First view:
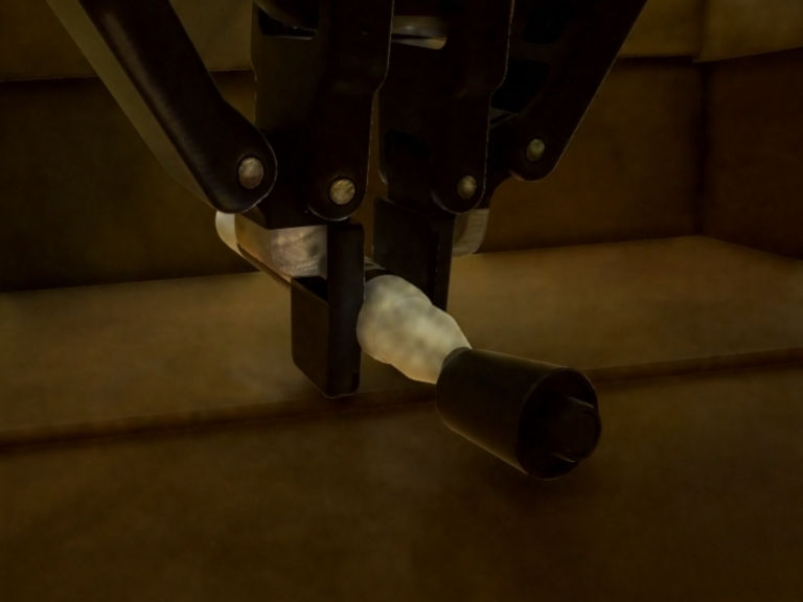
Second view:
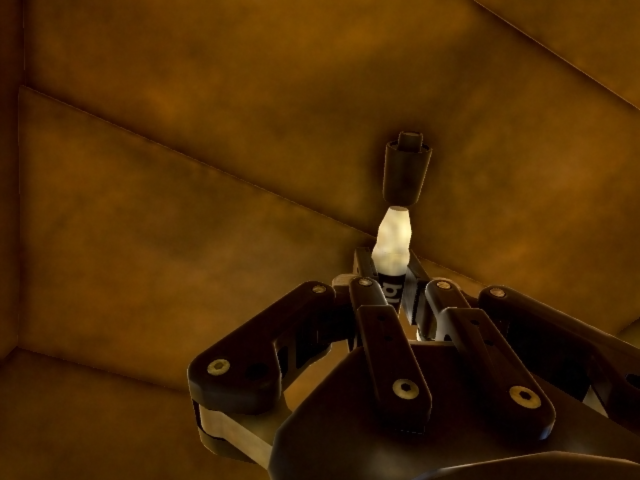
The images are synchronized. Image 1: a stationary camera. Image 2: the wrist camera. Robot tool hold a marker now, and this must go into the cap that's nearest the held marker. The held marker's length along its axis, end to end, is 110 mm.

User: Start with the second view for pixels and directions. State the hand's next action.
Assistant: Swing the marker's back end 11 degrees away from the camera, pivoting on its leading end. Move the marker 3 mm away from the camera. Then slide it straight in.
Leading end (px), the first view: (458, 366)
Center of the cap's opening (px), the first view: (468, 389)
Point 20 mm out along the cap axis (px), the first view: (407, 366)
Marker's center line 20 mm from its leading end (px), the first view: (402, 327)
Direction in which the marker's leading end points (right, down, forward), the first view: [0.51, 0.33, -0.79]
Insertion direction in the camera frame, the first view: [0.55, 0.15, -0.82]
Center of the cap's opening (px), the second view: (400, 197)
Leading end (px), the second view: (398, 208)
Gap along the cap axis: 4 mm
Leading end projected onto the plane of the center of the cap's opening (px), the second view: (400, 201)
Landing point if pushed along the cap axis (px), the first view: (470, 371)
